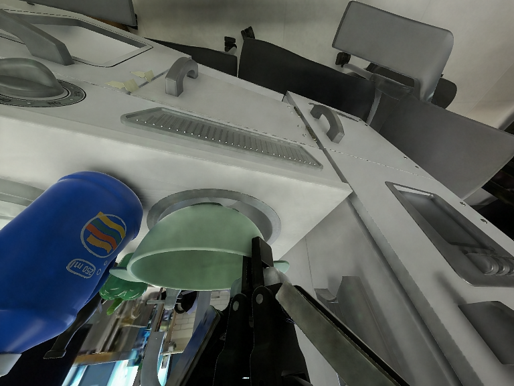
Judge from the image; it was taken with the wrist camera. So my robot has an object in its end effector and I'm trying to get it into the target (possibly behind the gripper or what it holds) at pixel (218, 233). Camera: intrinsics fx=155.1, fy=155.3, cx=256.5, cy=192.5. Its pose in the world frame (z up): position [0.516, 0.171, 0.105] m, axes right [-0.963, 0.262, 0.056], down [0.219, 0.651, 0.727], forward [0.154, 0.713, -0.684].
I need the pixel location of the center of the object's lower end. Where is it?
(213, 221)
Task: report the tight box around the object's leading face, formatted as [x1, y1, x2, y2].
[179, 201, 245, 236]
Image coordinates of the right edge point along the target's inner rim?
(269, 237)
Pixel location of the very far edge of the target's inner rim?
(214, 254)
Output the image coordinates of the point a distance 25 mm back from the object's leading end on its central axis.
(210, 242)
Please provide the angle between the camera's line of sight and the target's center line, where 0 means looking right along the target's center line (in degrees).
61
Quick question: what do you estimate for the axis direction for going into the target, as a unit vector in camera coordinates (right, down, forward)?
[-0.06, -0.73, 0.68]
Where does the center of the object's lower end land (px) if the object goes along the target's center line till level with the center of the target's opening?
(214, 219)
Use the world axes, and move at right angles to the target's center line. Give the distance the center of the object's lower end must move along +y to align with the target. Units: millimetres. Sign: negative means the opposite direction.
30.4
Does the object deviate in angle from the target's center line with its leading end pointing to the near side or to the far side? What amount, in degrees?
1° to the near side
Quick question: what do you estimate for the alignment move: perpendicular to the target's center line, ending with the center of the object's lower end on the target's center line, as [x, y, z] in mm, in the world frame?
[9.2, 30.4, 0.0]
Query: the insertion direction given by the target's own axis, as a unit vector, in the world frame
[0.00, 0.00, -1.00]
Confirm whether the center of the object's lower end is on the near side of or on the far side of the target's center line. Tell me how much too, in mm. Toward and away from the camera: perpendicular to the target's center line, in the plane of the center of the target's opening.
Can't tell exactly from this view: somewhere between 40.0 mm to the near side and 29.0 mm to the near side. A closer look or another angle would help.
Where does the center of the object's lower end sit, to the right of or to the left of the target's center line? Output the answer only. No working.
left
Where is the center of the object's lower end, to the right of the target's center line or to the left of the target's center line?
left
